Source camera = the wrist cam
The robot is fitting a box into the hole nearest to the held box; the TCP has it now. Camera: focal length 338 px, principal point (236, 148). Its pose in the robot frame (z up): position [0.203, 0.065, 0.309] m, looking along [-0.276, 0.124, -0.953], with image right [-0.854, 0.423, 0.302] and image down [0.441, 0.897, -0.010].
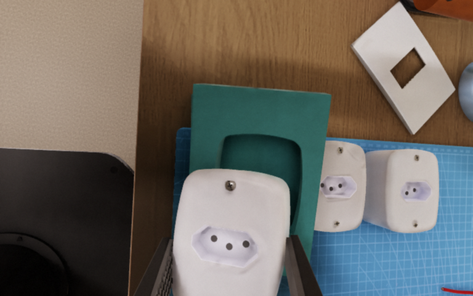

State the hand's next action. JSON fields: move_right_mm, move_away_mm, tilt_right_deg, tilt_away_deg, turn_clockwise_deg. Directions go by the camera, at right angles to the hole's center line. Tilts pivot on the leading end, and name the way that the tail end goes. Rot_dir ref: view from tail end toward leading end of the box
{"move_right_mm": 1.6, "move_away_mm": -23.3, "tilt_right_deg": 10, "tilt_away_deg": 12, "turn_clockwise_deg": 0}
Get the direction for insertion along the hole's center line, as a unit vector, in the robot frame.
[-0.47, 0.00, -0.88]
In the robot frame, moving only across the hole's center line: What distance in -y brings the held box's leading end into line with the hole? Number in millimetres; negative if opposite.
17.3
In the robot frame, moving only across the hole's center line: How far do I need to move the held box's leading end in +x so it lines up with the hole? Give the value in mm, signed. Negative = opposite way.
-13.8
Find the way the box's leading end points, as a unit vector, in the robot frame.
[-0.46, 0.27, -0.84]
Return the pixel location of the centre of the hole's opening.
(256, 191)
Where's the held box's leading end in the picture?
(244, 229)
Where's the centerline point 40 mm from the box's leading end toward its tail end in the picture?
(227, 242)
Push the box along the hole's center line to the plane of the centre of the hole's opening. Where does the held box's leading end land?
(246, 221)
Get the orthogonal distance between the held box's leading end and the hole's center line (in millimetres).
23.3 mm
